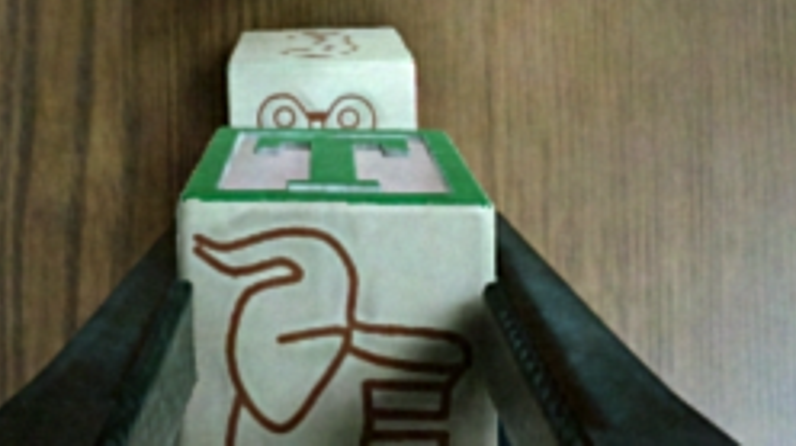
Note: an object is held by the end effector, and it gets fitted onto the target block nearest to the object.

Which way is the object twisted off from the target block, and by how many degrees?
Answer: Clockwise, 2°
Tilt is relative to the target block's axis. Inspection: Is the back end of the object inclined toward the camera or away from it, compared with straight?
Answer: The back end is inclined 4° toward the camera.
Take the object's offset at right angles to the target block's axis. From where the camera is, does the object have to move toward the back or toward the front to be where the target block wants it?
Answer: front
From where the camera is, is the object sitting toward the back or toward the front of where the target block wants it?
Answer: back
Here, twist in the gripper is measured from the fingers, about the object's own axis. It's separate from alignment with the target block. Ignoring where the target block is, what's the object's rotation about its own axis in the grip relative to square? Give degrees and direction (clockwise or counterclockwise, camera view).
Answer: 2° clockwise
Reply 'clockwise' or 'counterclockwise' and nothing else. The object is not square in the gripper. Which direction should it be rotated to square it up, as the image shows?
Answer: counterclockwise
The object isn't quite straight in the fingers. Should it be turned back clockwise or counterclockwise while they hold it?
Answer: It should be turned back counterclockwise, 2 degrees.
